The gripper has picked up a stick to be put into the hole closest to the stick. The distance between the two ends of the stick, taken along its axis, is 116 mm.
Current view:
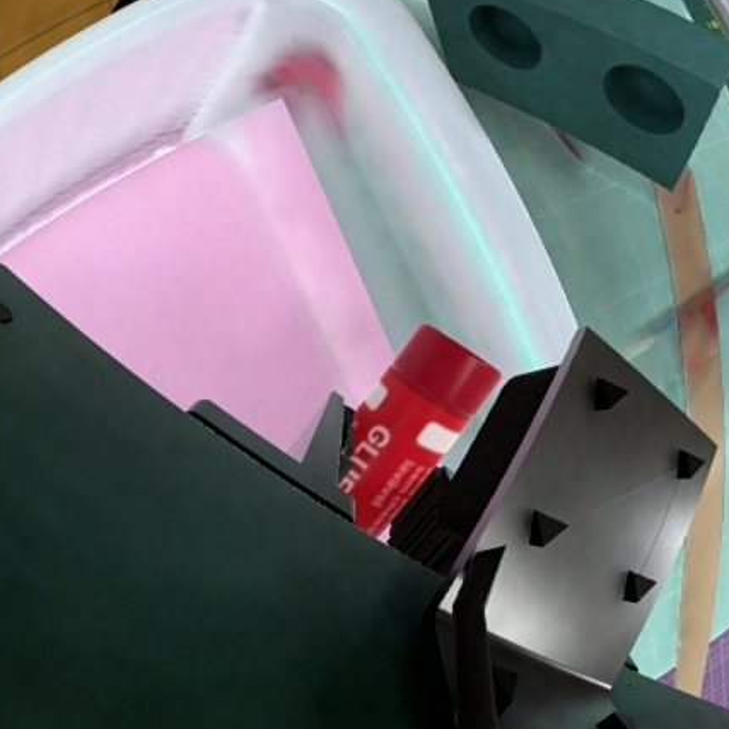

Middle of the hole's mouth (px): (643,101)
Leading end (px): (463,347)
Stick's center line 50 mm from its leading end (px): (364,493)
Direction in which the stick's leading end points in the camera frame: [0.55, -0.84, -0.06]
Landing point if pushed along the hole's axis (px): (629,92)

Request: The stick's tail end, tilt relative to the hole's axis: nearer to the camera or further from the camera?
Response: Further
